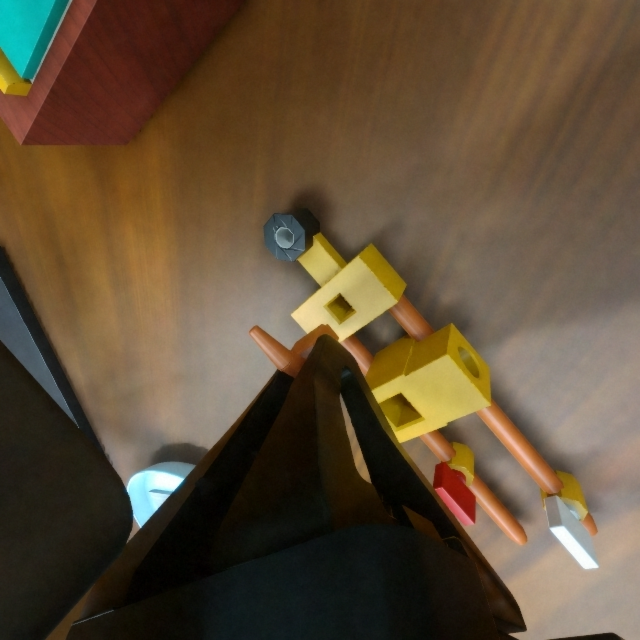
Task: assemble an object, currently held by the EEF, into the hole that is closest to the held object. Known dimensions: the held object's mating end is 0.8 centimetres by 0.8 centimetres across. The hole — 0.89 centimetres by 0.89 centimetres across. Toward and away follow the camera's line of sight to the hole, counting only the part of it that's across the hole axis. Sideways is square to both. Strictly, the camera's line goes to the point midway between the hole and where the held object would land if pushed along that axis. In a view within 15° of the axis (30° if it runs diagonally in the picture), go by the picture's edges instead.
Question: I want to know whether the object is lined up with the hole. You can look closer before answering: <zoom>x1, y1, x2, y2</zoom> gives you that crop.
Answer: <zoom>280, 260, 380, 360</zoom>
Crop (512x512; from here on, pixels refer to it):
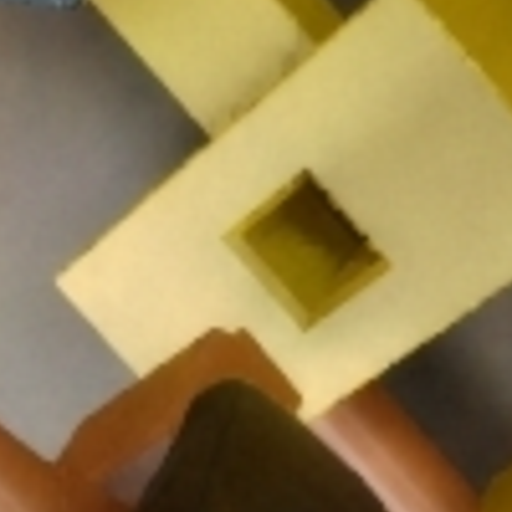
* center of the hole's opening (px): (305, 251)
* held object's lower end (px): (243, 373)
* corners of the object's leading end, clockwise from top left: (187, 363), (248, 320), (301, 382), (239, 424)
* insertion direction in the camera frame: [0.39, -0.43, 0.82]
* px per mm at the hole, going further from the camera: 10.3
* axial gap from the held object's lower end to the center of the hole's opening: 6.4 mm
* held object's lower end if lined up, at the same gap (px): (278, 284)
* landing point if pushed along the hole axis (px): (271, 338)

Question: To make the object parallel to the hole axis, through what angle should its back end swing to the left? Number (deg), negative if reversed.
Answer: 6.3

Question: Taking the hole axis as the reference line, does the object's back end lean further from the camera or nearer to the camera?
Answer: nearer

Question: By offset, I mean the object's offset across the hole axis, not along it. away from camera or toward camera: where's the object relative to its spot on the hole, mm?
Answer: away from camera, 8.9 mm

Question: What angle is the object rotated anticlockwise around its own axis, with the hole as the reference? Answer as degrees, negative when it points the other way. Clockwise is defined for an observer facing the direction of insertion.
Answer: -3.8
